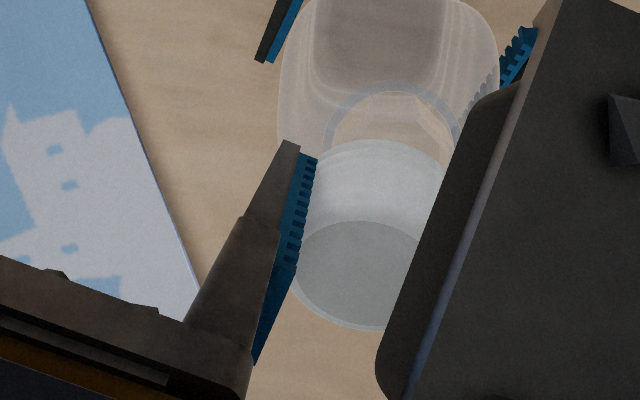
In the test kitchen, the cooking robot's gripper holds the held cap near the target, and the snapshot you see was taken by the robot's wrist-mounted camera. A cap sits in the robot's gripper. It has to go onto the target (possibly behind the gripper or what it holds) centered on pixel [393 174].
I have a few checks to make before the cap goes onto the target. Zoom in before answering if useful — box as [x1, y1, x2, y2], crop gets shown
[210, 40, 490, 320]
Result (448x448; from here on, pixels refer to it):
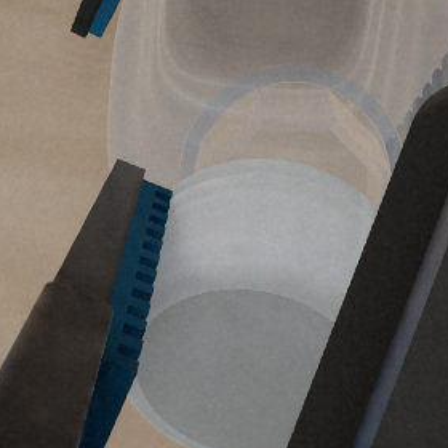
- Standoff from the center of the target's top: 10.5 mm
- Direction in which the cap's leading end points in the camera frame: [0.17, -0.62, 0.76]
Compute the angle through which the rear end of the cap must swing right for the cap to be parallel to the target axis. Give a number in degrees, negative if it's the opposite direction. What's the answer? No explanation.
9
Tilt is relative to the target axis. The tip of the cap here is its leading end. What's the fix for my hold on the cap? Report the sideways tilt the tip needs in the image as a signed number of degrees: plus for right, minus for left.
-9°
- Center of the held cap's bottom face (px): [271, 256]
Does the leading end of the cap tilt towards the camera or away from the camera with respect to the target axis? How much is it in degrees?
17 deg towards
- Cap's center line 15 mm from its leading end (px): [256, 337]
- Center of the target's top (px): [293, 215]
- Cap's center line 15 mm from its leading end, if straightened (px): [274, 304]
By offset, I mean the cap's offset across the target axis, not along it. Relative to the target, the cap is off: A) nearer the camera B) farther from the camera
B
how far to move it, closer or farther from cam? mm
closer, 1.5 mm
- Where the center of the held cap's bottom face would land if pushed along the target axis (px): [269, 228]
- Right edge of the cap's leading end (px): [399, 258]
